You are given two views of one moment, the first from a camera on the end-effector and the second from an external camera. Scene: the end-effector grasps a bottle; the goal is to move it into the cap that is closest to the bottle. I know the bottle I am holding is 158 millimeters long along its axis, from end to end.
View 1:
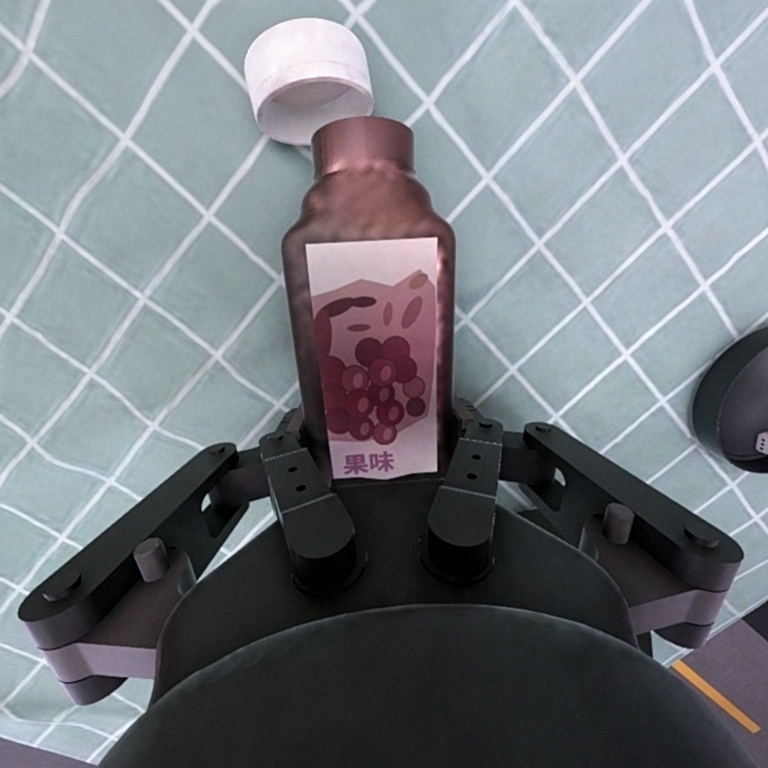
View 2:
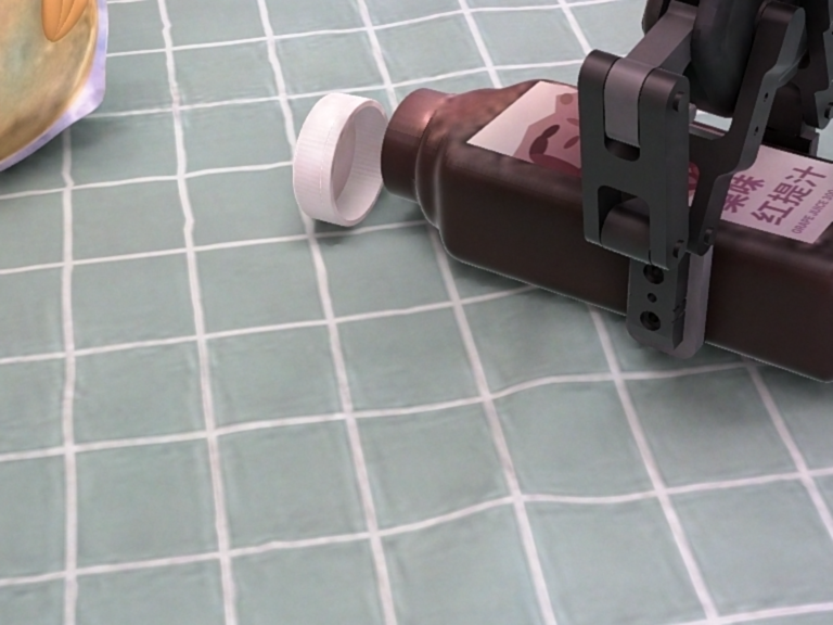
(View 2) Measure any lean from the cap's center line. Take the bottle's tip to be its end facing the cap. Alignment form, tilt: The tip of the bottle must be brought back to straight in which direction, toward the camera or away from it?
The tip must be brought back 6.3° toward the camera.

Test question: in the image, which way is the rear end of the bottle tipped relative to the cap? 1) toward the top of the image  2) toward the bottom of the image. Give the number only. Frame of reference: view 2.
2

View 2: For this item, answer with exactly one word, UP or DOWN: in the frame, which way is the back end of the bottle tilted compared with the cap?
DOWN

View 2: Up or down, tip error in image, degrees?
Up 3.9°

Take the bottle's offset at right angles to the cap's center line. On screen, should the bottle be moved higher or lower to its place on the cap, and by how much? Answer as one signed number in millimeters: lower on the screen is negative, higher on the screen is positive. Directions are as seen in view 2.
-10.0 mm

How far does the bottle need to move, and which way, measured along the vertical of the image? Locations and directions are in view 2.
10.0 mm toward the bottom

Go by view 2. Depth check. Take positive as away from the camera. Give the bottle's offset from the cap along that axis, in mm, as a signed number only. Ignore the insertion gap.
+10.3

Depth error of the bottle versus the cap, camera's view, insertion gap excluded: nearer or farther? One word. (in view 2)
farther
